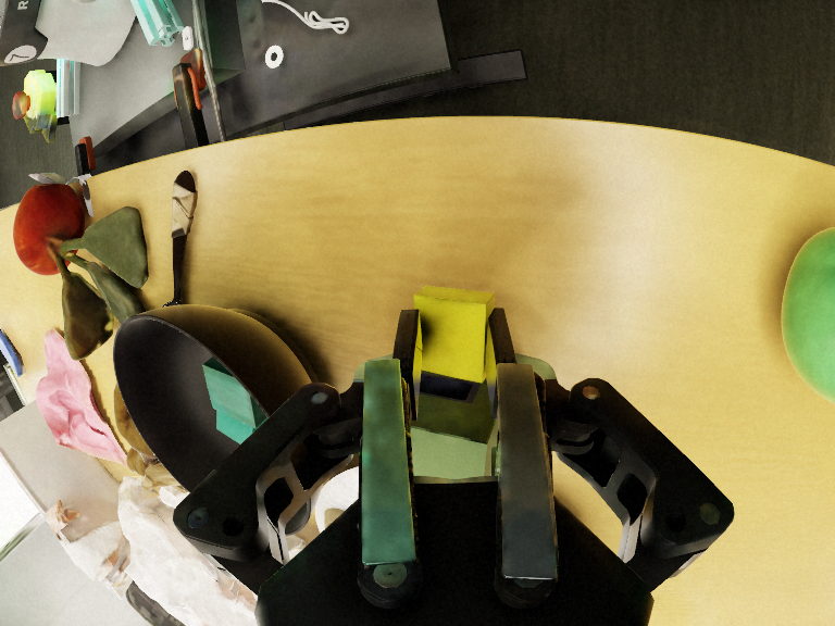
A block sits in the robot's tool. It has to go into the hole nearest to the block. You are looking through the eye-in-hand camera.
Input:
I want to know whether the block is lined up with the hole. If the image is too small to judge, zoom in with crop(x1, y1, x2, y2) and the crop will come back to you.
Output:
crop(350, 230, 580, 460)
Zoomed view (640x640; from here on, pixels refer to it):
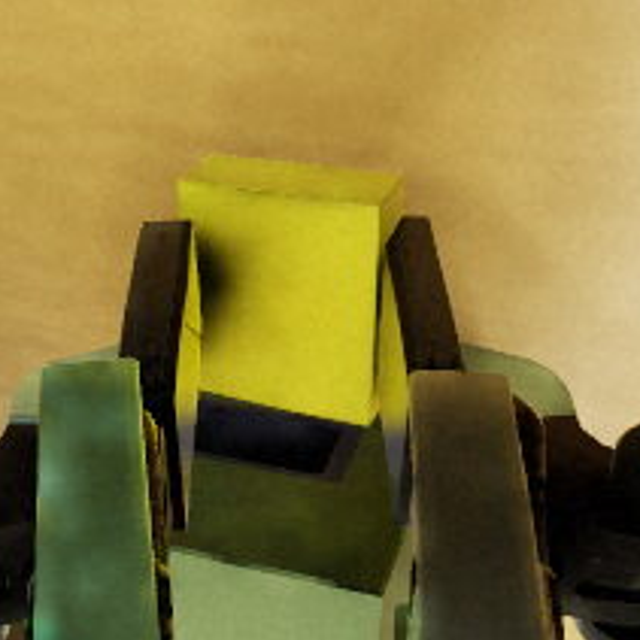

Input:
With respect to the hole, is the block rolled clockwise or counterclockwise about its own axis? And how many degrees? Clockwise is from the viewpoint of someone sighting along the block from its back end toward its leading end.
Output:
clockwise, 5°

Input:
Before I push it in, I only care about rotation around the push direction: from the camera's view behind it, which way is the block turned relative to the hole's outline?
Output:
Clockwise

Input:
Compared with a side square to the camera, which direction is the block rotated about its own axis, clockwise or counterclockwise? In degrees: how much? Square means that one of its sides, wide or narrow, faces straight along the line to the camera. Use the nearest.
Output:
clockwise, 23°

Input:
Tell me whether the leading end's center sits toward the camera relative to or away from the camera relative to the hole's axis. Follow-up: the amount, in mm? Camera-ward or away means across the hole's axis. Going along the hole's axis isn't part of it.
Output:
toward, 7.3 mm

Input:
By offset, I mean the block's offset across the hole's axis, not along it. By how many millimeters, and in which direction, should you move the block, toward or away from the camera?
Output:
7.3 mm away from the camera

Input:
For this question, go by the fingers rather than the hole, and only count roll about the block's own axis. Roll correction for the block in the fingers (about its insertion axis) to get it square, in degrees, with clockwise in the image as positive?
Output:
-24°

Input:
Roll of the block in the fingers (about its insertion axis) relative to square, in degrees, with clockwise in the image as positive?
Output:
24°
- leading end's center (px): (290,390)
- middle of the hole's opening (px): (241,434)
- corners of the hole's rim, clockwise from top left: (170,397), (343,429), (321,475), (139,438)
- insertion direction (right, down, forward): [0.03, 0.91, 0.42]
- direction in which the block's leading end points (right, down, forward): [0.04, 0.92, 0.40]

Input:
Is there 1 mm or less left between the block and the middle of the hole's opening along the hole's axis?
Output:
no
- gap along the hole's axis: 12.9 mm
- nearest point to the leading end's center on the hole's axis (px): (241,363)
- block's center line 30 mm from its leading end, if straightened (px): (292,197)
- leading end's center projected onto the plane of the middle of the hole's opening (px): (289,462)
